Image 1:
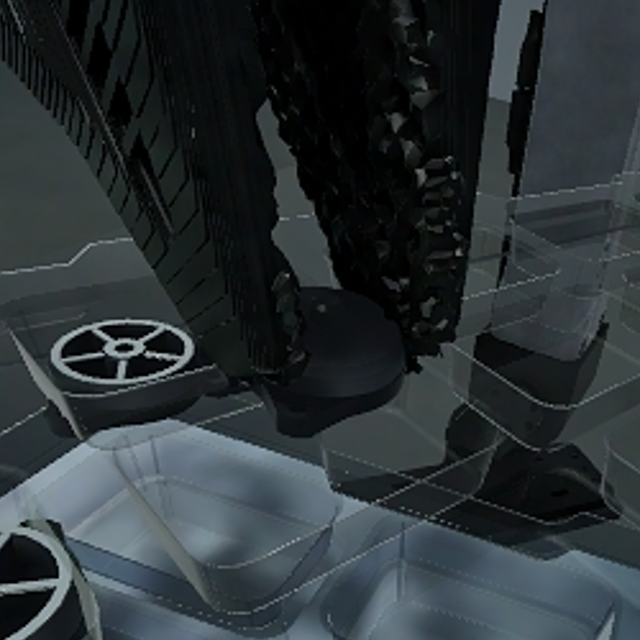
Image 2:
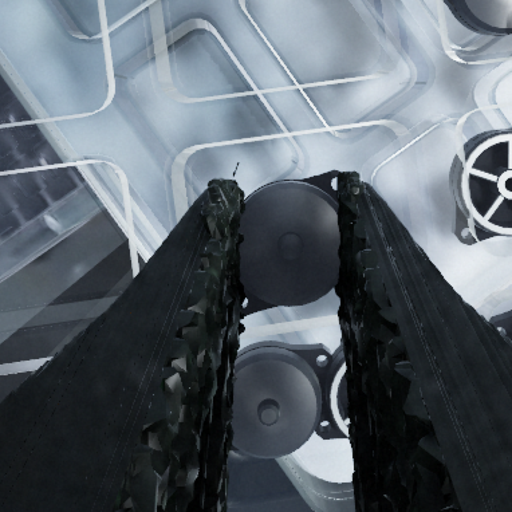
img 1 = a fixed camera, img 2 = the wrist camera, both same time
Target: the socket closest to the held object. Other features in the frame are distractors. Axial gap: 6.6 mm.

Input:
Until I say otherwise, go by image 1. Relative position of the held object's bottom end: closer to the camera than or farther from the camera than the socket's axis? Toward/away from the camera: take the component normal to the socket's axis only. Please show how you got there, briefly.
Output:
Leading end at (325,366), socket at (324,431)
Gap along the axis ≈ 6.6 mm
Pushed straight in, it lands at (325,410)
Its miss has a component of 20.3 px farther from the camera
Scale that way ≈ 4.8 px/mm
Offset = 20.3 / 4.8 = 4.2 mm
Final answer: farther
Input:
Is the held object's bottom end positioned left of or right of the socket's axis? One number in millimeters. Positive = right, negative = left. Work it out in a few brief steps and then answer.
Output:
Leading end at (325,366), socket at (324,431)
Gap along the axis ≈ 6.6 mm
Pushed straight in, it lands at (325,410)
Its miss has a component of 0.4 px right
Scale that way ≈ 8.37 px/mm
Offset = 0.4 / 8.37 = 0.0 mm
Final answer: 0.0
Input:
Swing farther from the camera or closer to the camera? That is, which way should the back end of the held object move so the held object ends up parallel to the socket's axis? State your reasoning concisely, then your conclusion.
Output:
If it were straight, the held object would be seen about 58° from end-on
It's seen about 54° from end-on
Its back end leans 58 - 54 = 4° closer to the camera, so its leading end points farther from the camera
Final answer: farther
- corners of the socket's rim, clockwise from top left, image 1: (91,432), (394,341), (519,430), (209,579)
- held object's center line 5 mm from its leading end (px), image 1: (326,330)
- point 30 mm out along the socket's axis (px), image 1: (323,176)
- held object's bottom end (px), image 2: (289,240)
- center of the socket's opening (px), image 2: (300,209)
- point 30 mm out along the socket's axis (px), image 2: (308,245)
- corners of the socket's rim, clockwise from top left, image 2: (164,148), (413,114), (434,270), (185,307)
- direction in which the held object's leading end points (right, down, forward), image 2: [-0.04, 0.10, 0.99]
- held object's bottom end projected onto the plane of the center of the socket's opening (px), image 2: (289,232)
